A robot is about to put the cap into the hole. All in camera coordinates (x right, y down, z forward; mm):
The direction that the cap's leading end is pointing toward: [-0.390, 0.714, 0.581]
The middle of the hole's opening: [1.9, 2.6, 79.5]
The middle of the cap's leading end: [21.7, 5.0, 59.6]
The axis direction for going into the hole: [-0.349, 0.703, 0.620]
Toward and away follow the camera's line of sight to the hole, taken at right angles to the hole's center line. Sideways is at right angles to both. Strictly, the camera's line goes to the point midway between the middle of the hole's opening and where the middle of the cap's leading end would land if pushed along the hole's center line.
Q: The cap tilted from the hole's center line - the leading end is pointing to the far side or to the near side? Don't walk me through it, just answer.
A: near side
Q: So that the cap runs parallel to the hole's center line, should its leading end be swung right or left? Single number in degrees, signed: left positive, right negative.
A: -1
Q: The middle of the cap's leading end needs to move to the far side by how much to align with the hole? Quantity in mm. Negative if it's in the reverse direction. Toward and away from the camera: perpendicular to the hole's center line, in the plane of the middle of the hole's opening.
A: 7
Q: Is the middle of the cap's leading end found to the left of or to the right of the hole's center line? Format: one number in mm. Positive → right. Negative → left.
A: 21
